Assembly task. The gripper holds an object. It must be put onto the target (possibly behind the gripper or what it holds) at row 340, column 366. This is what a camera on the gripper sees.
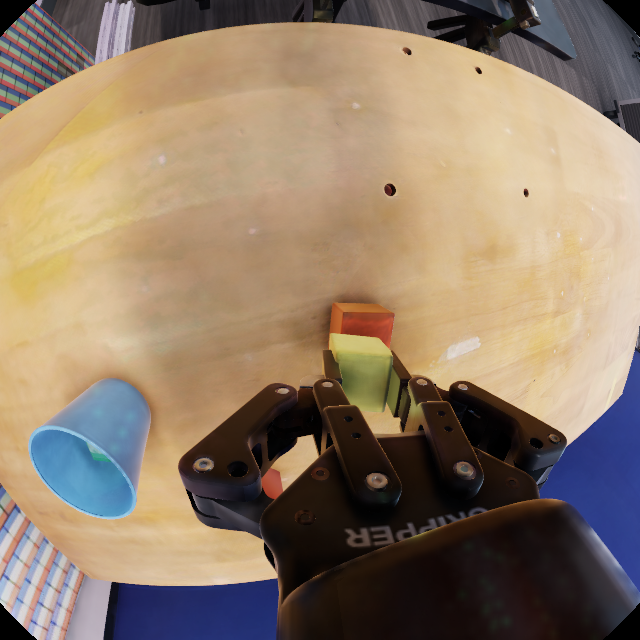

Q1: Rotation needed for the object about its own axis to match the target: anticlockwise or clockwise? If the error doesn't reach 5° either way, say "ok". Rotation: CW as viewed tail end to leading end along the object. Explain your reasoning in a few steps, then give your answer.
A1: Across its leading end, its midline runs from (328, 359) to (376, 361)
Matched to the target, that would run from (328, 358) to (376, 362)
So it's rolled about 2° anticlockwise
=> ok
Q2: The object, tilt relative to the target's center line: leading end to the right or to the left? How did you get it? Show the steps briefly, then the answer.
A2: Leading end at (352, 360)
20 mm back along its center line: (354, 376)
If it were straight, that would be at (364, 375)
The difference has a component of 9.3 px to the left
At about 1.76 px/mm, that's 9.3 / 1.76 = 5.3 mm
Its tail end leans asin(5.3 / 20) = 15° that way, so its leading end points to the right
=> Right
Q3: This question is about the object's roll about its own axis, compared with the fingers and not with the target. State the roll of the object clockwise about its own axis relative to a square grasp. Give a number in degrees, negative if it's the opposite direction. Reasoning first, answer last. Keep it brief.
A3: Across its leading end, its midline runs from (328, 359) to (376, 361)
Square in the fingers, that would run from (328, 359) to (376, 361)
So it's rolled about 0°
=> 0
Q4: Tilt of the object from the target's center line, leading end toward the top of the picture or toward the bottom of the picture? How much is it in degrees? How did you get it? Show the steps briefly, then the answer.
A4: Leading end at (352, 360)
20 mm back along its center line: (354, 376)
If it were straight, that would be at (364, 375)
The difference has a component of 0.4 px toward the bottom of the picture
At about 1.66 px/mm, that's 0.4 / 1.66 = 0.2 mm
Its tail end leans asin(0.2 / 20) = 1° that way, so its leading end points toward the top of the picture
=> Up, 1°
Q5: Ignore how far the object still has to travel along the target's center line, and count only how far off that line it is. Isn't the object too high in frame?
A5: No
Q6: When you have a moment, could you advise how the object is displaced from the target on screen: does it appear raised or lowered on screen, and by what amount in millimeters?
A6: Lowered, 6.1 mm
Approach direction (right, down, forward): [-0.22, -0.27, 0.94]
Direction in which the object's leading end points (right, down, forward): [0.04, -0.29, 0.96]
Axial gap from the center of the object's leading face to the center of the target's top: 16.3 mm
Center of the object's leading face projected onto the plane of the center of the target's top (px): (344, 350)
